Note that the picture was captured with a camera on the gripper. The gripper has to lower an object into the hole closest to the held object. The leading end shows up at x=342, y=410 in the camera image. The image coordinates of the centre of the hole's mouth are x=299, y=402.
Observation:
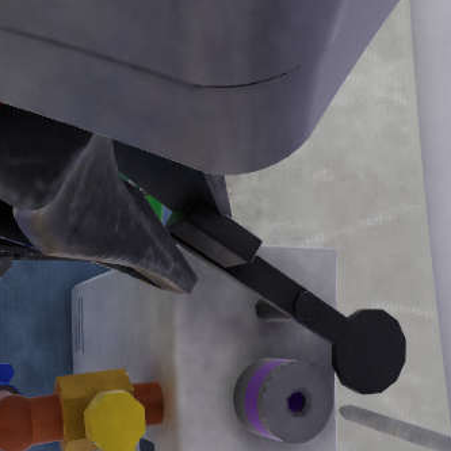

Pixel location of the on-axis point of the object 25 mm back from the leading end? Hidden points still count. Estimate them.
x=389, y=425

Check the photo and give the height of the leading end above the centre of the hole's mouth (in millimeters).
18.3

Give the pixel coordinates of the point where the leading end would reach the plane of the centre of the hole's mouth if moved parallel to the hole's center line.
x=313, y=404

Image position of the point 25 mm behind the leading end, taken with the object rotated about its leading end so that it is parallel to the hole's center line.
x=388, y=418

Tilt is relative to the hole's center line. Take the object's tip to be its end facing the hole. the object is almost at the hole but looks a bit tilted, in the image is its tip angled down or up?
its tip is angled up.

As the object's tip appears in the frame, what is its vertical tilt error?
Tip tilted up

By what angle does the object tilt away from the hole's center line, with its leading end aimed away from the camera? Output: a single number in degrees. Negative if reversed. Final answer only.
-2

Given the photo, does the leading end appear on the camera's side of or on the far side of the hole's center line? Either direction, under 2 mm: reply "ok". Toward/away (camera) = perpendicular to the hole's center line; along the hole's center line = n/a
Far side

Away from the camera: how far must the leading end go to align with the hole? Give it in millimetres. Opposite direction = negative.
-5.8
